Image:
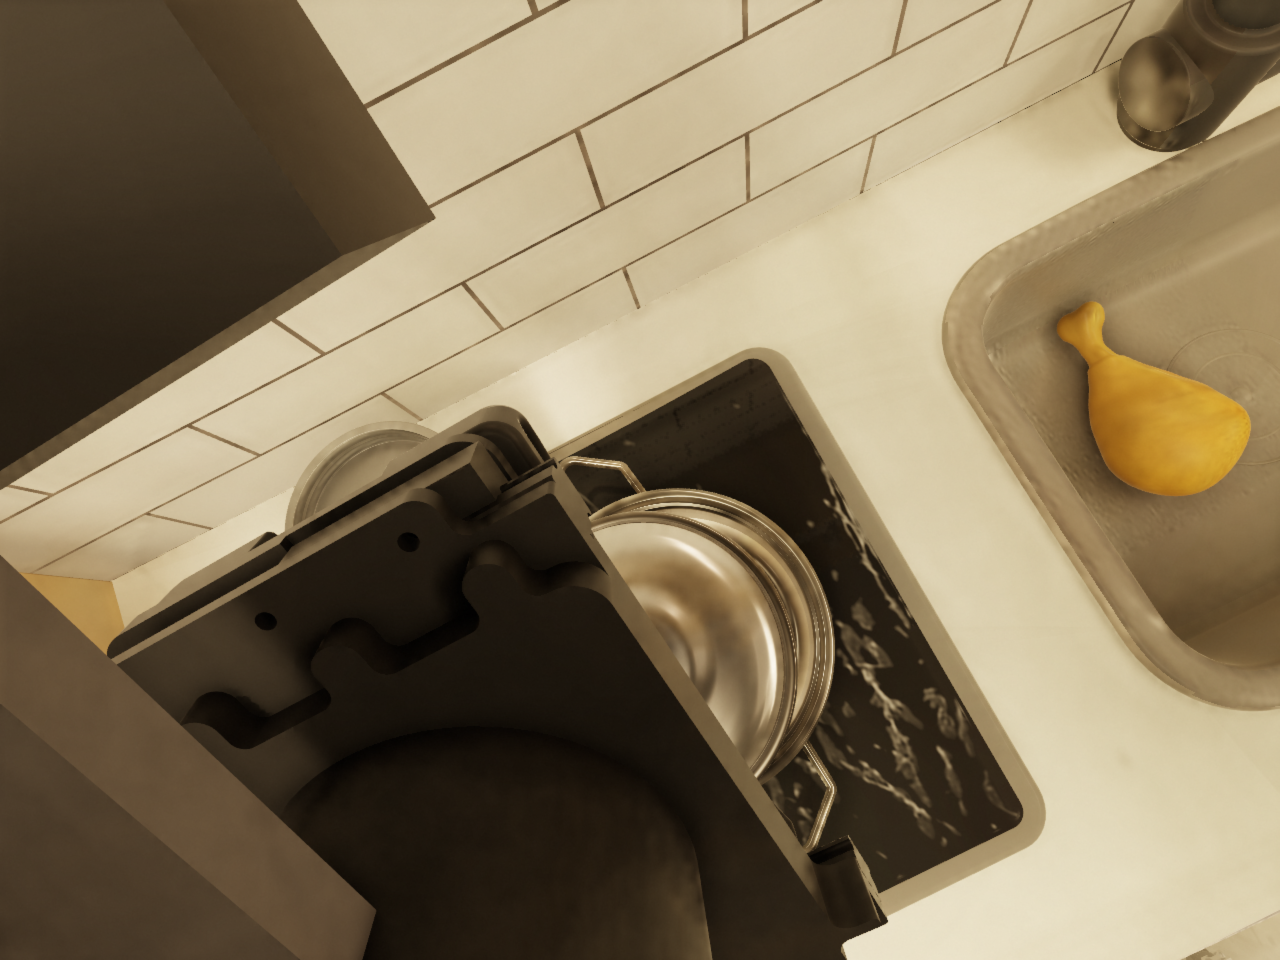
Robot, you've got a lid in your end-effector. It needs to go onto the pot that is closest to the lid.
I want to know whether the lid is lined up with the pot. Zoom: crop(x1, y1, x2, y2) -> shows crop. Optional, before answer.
crop(310, 380, 880, 950)
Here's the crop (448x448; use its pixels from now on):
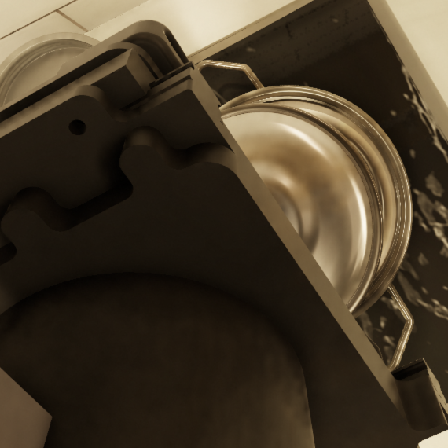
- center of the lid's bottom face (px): [260, 223]
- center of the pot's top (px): [286, 205]
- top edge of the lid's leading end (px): [259, 103]
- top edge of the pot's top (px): [285, 84]
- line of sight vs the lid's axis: 15.0°
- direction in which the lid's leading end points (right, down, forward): [0.25, 0.17, 0.95]
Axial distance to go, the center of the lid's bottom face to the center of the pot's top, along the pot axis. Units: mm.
Unclear when looking along the axis: about 12 to 37 mm. A look from the side would help.
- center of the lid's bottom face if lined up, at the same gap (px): [281, 205]
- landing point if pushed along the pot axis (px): [266, 222]
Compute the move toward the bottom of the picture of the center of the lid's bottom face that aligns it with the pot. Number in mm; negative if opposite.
-6.7
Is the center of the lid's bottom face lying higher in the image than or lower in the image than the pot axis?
lower
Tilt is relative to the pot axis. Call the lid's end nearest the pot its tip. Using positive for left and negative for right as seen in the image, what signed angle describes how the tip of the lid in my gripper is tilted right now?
-6.3°
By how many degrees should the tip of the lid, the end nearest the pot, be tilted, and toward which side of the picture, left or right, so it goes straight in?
6.3° to the left
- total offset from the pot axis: 10.4 mm
